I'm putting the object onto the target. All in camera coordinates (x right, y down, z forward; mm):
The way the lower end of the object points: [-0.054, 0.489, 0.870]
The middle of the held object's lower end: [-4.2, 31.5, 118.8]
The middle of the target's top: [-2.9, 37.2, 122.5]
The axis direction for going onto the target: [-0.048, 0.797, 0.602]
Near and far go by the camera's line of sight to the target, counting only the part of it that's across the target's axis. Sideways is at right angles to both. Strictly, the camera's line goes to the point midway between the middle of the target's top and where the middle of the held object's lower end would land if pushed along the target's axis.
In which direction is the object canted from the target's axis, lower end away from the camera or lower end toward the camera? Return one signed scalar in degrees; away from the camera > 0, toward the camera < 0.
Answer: 24

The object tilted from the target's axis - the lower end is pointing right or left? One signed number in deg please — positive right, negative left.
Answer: -1

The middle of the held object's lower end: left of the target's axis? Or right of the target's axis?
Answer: left
